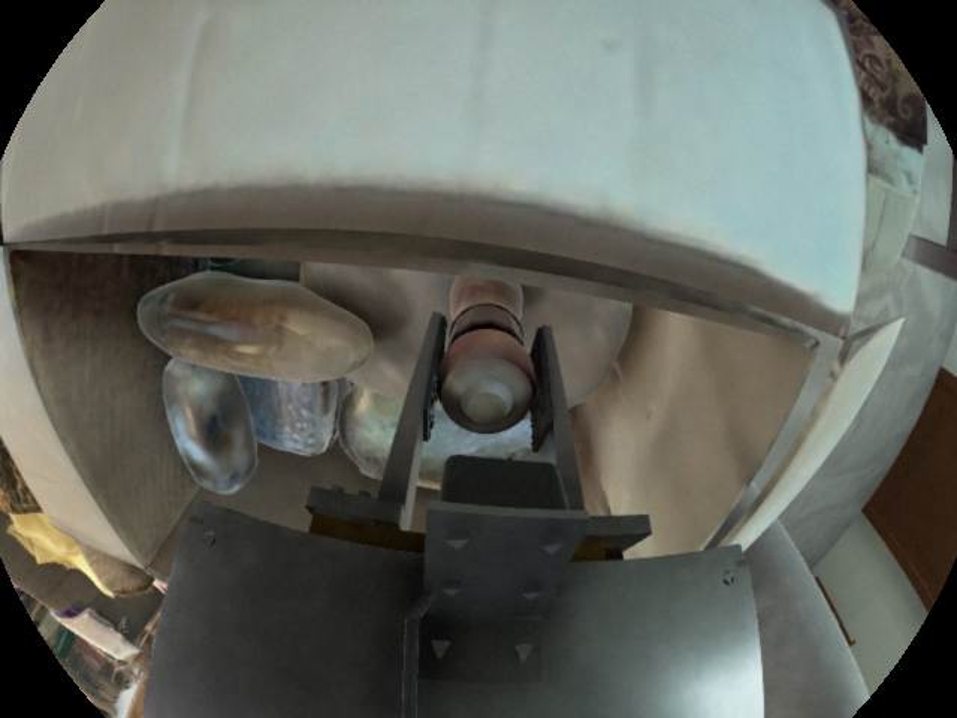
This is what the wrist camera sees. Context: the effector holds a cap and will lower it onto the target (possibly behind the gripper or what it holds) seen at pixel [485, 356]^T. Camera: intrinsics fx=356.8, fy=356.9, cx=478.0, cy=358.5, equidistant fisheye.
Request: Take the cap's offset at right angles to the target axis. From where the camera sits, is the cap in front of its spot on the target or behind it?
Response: behind

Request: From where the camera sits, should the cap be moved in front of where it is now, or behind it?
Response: in front

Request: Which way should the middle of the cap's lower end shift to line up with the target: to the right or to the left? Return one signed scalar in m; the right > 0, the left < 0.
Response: 0.000

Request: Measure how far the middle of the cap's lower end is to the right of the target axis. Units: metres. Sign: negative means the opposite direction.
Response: 0.000
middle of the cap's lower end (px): [486, 369]
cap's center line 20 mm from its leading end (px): [486, 394]
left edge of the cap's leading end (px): [442, 369]
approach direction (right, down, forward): [0.02, -0.44, 0.90]
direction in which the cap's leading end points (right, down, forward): [0.01, -0.46, 0.89]
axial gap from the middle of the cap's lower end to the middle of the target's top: 0.002 m
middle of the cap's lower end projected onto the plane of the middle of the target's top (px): [486, 367]
